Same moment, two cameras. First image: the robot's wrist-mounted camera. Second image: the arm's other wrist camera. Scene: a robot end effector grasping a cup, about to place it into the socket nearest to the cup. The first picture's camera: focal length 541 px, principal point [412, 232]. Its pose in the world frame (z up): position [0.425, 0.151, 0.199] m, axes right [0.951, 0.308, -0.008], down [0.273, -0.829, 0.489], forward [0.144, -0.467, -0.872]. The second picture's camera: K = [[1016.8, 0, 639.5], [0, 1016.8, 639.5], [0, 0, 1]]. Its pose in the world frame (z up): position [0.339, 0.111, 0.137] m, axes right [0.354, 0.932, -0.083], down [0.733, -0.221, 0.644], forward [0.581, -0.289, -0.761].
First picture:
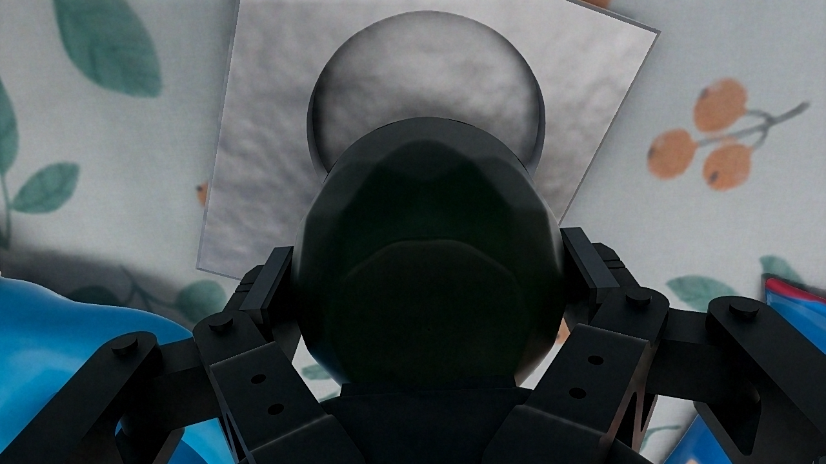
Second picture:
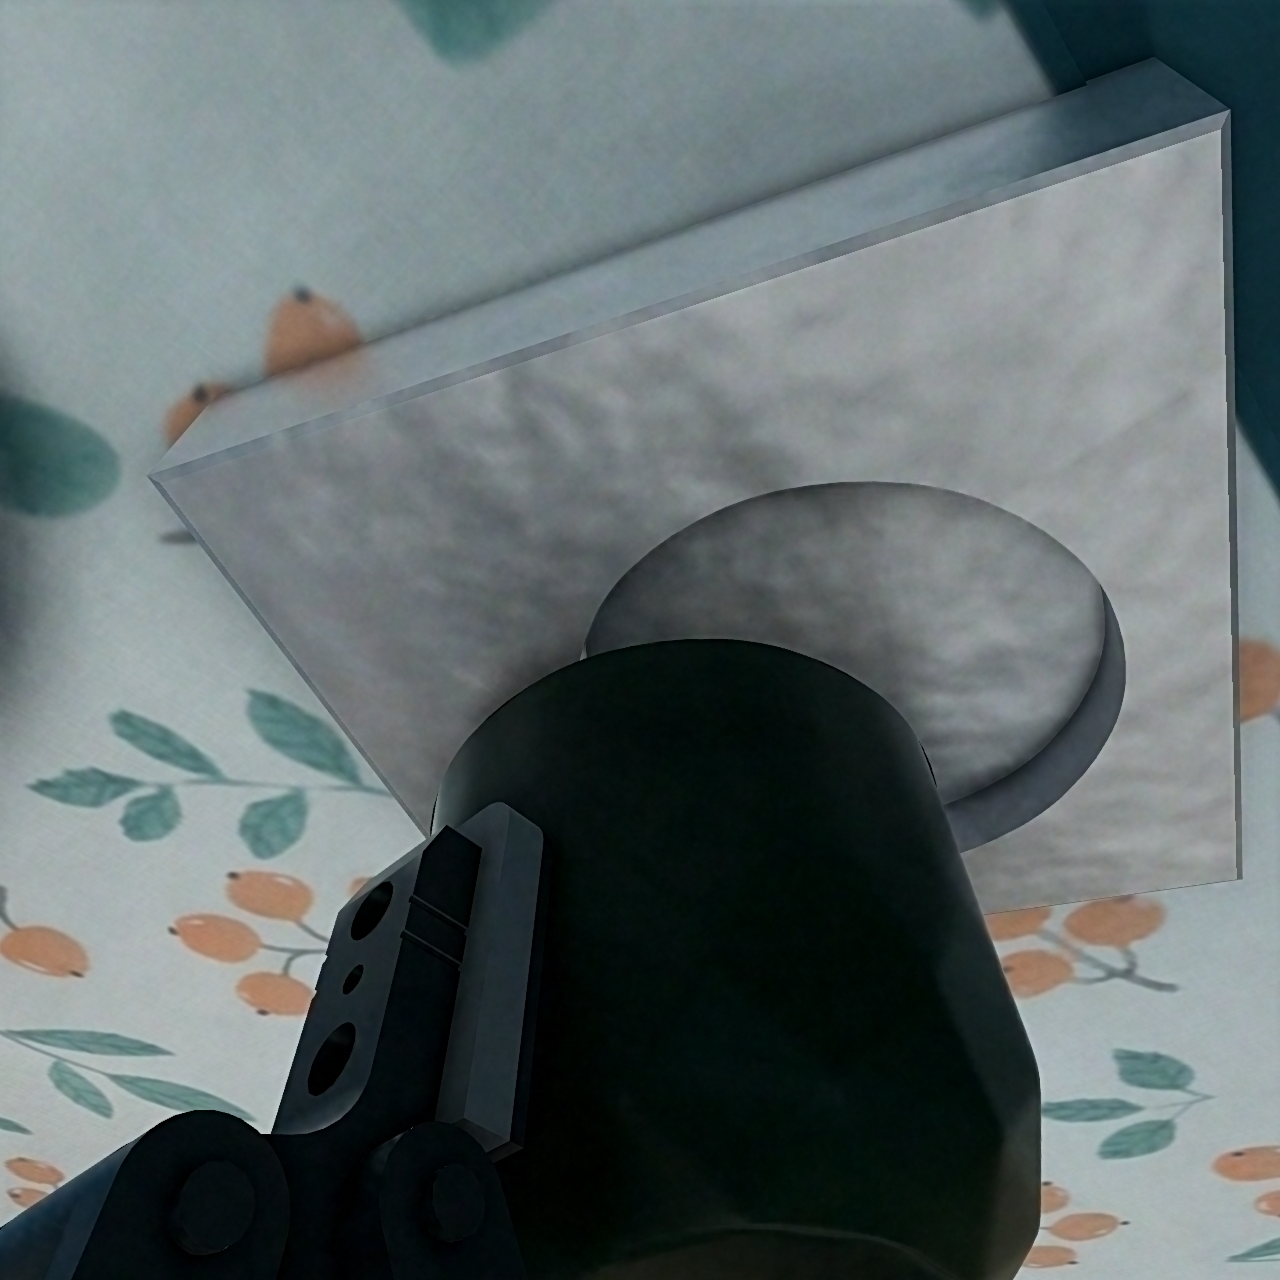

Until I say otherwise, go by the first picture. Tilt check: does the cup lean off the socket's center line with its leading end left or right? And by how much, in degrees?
right, 0.5 deg

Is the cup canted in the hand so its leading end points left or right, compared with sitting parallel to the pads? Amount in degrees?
right, 0.1 deg

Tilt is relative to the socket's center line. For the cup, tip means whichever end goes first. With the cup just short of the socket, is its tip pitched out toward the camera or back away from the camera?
Back away from the camera

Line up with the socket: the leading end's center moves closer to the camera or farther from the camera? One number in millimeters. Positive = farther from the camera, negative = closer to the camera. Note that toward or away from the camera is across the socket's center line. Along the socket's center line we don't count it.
-29

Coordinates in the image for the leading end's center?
[427, 233]

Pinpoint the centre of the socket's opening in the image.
[426, 138]

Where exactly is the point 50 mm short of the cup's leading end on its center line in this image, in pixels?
[427, 295]

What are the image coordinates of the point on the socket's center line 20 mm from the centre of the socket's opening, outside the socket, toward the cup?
[427, 160]

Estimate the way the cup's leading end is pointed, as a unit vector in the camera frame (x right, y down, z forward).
[0.03, -0.32, 0.95]

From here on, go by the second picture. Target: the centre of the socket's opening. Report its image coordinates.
[840, 711]

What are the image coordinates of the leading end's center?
[686, 851]

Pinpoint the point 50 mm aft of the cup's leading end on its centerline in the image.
[726, 1167]

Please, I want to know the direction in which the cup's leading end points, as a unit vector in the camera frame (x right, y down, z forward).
[-0.05, -0.54, 0.84]

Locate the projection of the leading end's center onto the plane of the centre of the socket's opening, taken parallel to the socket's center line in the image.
[690, 785]

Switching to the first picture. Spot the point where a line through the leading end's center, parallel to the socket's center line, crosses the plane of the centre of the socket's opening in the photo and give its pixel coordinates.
[427, 214]

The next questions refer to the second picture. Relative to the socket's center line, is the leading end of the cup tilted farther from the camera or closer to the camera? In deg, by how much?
farther, 6.9 deg

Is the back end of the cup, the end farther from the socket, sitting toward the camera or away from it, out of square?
Toward the camera
